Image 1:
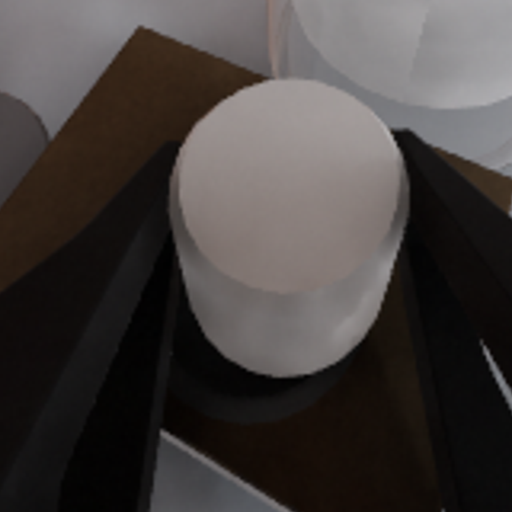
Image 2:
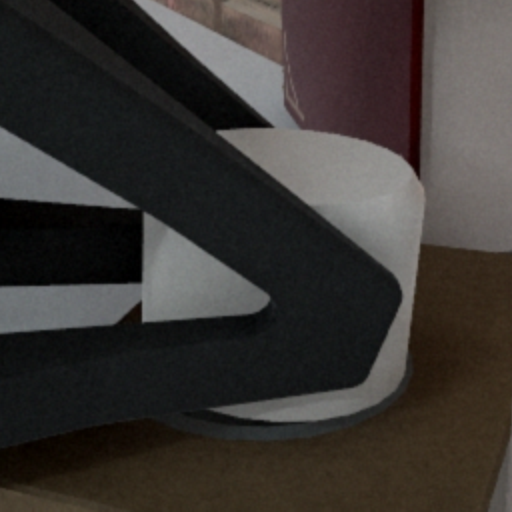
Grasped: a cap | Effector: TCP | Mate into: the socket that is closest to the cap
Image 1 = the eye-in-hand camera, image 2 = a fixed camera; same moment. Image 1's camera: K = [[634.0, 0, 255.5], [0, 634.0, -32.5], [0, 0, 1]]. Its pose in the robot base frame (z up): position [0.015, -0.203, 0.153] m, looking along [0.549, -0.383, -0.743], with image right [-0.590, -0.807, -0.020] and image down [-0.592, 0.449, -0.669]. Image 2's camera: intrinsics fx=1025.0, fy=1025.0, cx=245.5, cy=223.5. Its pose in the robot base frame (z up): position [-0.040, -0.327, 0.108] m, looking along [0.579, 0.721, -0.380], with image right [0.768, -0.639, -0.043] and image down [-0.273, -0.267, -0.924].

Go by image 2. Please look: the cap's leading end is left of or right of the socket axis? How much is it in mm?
right, 2 mm

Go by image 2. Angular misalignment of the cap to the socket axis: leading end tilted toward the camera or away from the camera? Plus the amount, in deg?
toward, 1°

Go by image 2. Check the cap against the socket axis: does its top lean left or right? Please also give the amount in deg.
right, 4°

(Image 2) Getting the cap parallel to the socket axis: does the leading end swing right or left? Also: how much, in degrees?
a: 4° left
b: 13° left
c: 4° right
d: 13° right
c

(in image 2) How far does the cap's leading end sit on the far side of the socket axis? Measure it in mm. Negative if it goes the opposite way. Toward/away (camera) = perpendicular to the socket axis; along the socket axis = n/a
-6

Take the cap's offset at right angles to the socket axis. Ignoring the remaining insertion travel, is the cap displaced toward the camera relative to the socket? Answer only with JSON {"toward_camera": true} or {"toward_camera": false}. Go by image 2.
{"toward_camera": true}
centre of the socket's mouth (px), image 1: (255, 271)
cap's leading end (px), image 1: (286, 255)
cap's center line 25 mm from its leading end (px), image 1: (288, 187)
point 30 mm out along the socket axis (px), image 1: (251, 207)
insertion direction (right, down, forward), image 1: [0.02, 0.67, 0.74]
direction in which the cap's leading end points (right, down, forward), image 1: [0.02, 0.72, 0.69]
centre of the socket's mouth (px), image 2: (260, 358)
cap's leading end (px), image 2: (272, 353)
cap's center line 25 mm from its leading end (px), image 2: (280, 190)
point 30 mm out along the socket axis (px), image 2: (252, 171)
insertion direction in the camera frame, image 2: [0.04, 0.92, 0.38]
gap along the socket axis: 4 mm
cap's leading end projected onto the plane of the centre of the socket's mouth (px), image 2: (273, 377)
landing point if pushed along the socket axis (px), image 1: (286, 262)

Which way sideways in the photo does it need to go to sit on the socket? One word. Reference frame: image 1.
left

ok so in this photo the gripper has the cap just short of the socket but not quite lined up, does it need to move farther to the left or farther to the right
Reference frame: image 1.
farther to the left

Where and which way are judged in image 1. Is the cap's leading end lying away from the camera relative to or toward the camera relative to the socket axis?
away

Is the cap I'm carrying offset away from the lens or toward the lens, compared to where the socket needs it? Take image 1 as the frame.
It's offset away from the lens.
